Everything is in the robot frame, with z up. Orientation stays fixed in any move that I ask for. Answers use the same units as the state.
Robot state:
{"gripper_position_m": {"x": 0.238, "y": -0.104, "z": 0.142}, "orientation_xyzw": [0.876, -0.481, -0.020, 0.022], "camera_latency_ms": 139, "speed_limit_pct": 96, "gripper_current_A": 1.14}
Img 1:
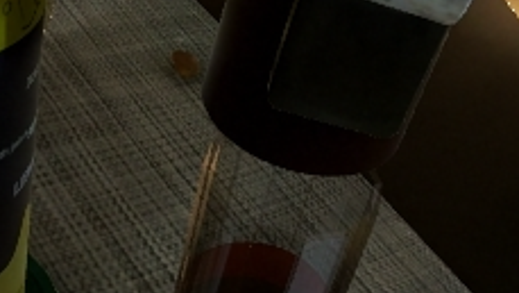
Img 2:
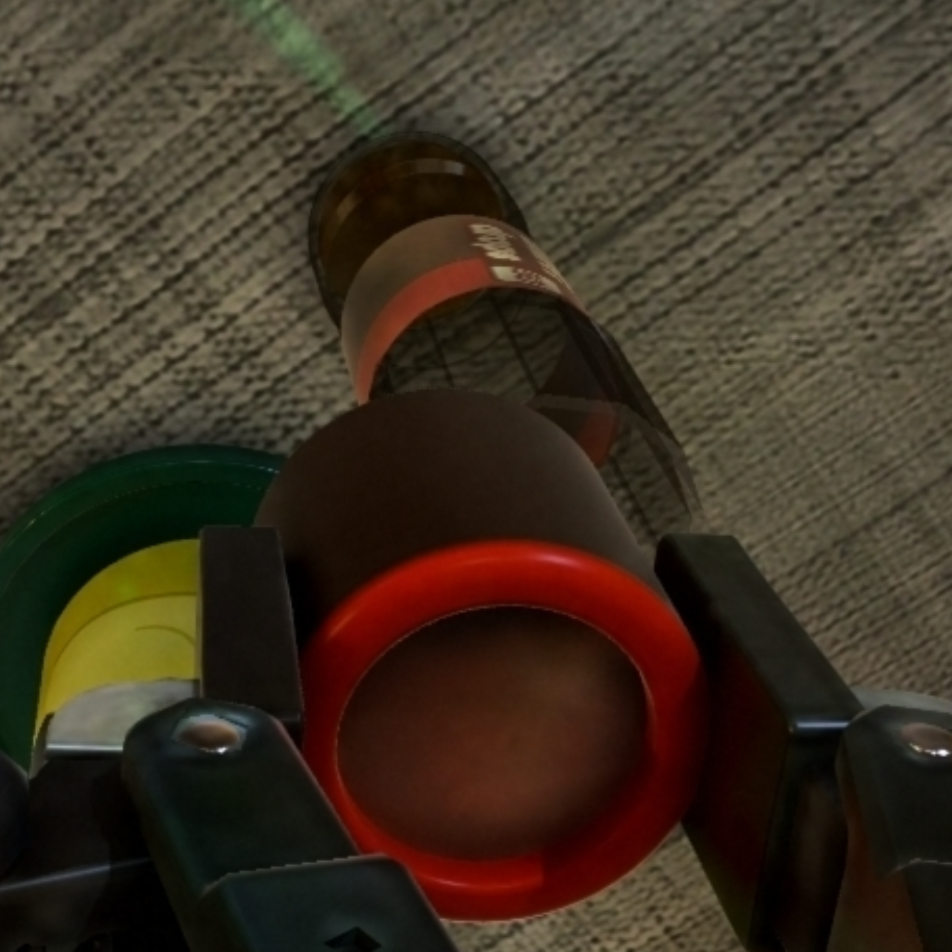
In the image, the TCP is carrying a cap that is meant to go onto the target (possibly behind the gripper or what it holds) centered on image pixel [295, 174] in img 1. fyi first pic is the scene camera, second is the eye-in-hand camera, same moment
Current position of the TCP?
{"x": 0.238, "y": -0.104, "z": 0.142}

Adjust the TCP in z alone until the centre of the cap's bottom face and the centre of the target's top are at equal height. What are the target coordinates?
{"x": 0.238, "y": -0.104, "z": 0.137}

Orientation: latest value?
[0.876, -0.481, -0.020, 0.022]

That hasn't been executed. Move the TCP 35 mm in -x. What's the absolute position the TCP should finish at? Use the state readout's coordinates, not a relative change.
{"x": 0.203, "y": -0.104, "z": 0.142}
